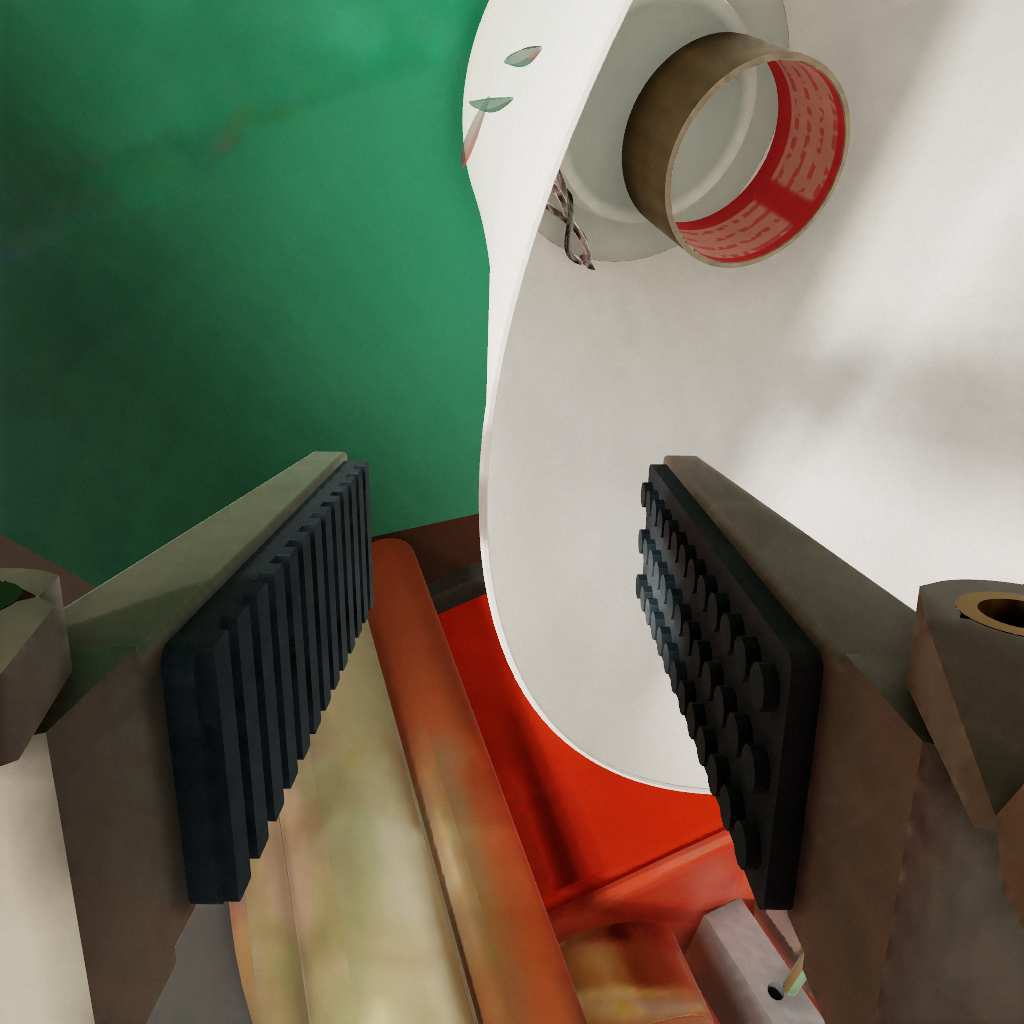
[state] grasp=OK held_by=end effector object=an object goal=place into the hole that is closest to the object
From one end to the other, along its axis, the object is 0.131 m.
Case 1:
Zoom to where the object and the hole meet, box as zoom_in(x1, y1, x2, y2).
zoom_in(730, 924, 830, 1024)
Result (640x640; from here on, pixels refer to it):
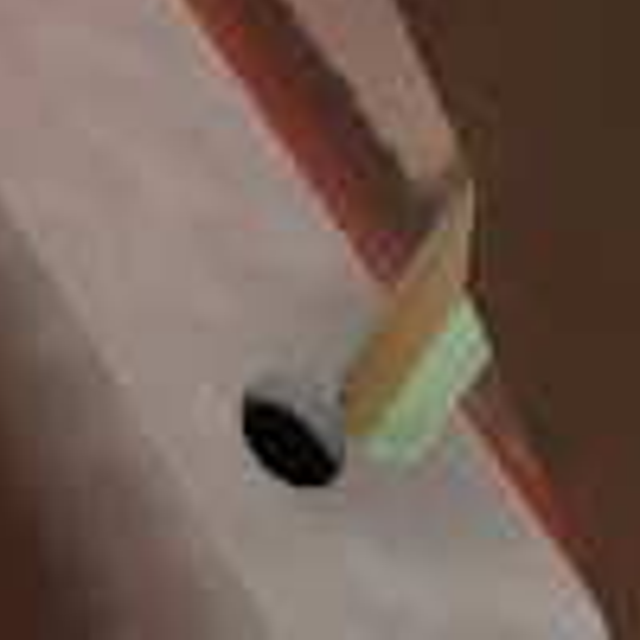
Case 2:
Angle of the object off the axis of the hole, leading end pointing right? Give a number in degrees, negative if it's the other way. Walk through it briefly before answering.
Leading end at (382, 412)
20 mm back along its center line: (451, 306)
If it were straight, that would be at (464, 299)
The difference has a component of 14.6 px left
At about 13.93 px/mm, that's 14.6 / 13.93 = 1.0 mm
Its tail end leans asin(1.0 / 20) = 3° that way, so its leading end points right
Answer: +3
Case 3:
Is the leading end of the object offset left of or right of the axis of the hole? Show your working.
Leading end at (382, 412), hole at (293, 431)
Gap along the axis ≈ 7.2 mm
Pushed straight in, it lands at (354, 451)
Its miss has a component of 56.7 px right
Scale that way ≈ 13.29 px/mm
Offset = 56.7 / 13.29 = 4.3 mm
Answer: right
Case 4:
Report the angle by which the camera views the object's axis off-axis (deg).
26°
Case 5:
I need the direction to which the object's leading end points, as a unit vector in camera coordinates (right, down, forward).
[-0.02, 0.76, 0.65]
